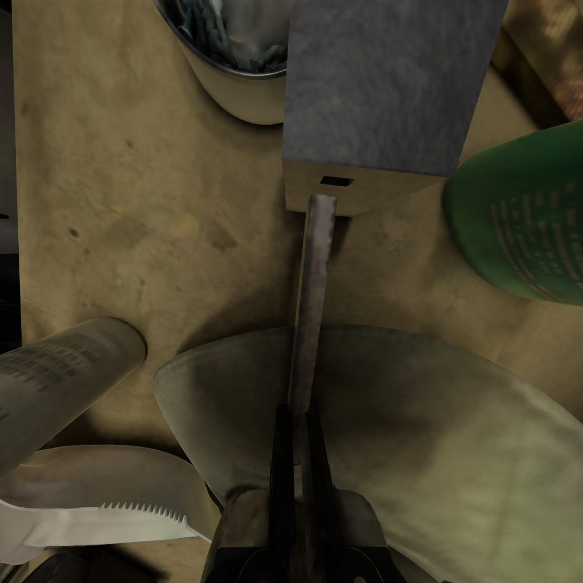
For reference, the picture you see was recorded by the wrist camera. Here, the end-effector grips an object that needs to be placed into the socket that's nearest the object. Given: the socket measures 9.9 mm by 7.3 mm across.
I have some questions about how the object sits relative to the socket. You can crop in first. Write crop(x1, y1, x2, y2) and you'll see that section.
crop(260, 150, 400, 290)
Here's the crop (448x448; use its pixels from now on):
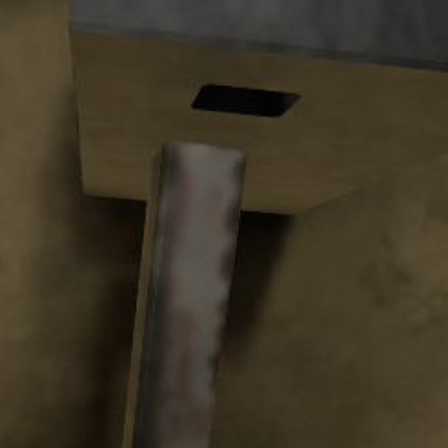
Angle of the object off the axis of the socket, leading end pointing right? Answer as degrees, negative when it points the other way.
0
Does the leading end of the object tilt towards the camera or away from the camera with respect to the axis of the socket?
Away
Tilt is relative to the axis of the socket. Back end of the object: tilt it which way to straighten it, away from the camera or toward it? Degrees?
Away from the camera, 3°
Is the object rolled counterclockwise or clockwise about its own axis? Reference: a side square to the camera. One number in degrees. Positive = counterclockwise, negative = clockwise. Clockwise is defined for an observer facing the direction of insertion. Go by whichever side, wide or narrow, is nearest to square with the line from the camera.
-16
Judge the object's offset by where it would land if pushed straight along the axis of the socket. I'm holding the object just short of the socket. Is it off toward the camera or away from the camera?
It's off toward the camera.
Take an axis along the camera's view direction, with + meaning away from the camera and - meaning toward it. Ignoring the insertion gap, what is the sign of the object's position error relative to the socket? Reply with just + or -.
-
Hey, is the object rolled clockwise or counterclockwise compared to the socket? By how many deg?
7° clockwise
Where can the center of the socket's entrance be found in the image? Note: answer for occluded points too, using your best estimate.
(243, 102)
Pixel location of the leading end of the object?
(198, 151)
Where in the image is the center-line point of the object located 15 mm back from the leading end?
(180, 301)
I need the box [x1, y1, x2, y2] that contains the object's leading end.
[150, 135, 251, 166]
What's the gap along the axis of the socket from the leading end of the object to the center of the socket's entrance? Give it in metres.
0.005 m
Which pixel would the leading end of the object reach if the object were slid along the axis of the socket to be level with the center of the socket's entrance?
(205, 94)
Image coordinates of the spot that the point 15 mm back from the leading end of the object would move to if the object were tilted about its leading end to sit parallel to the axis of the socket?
(180, 302)
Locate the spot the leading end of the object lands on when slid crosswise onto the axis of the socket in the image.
(235, 157)
